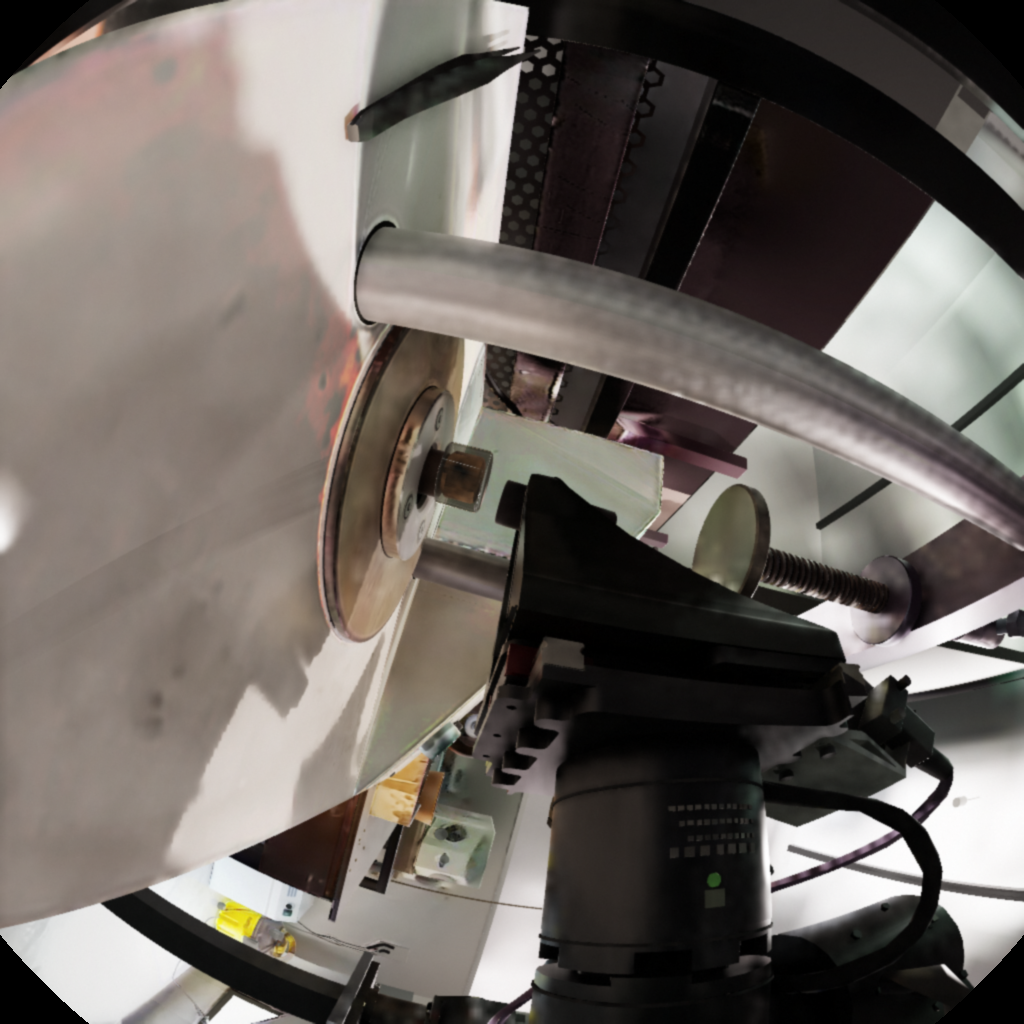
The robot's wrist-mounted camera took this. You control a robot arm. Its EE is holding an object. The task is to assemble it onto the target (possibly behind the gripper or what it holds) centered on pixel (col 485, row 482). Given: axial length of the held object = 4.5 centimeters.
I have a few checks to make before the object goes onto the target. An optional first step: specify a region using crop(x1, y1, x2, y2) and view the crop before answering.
crop(450, 430, 600, 580)
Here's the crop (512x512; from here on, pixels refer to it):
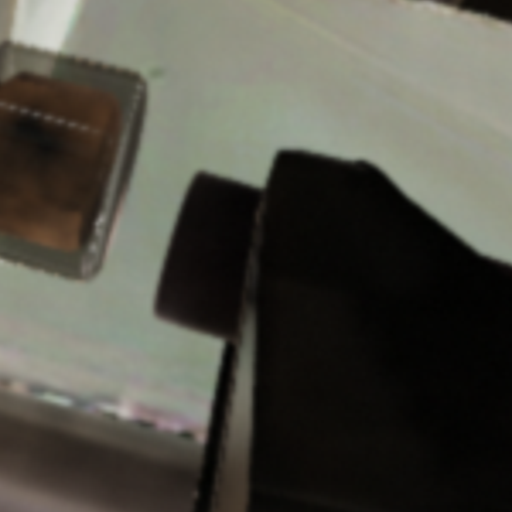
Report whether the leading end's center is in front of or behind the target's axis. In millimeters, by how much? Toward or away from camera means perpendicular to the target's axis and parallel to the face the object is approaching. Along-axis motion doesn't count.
Unclear from this view: probably between 2 mm in front and 17 mm behind. I'd look again from closer, or from another side.
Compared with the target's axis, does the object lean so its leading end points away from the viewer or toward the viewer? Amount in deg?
away, 1°
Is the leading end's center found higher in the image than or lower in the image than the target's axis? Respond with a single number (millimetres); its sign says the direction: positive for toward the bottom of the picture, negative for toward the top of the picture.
5
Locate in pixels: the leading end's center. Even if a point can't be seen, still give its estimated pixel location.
(173, 244)
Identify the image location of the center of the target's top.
(122, 180)
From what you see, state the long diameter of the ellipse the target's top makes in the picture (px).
214 px
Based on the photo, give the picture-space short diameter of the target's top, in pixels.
19 px
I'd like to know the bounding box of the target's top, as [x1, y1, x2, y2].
[93, 77, 150, 284]
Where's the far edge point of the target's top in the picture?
(130, 184)
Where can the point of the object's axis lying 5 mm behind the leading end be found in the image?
(215, 256)
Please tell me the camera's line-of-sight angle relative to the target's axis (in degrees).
85°
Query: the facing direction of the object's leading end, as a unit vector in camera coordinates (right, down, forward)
[-0.96, -0.29, 0.04]
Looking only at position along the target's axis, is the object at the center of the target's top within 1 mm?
no
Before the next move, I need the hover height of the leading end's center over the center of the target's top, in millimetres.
7 mm
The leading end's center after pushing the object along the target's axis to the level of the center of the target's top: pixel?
(112, 227)
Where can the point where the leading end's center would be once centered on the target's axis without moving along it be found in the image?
(184, 197)
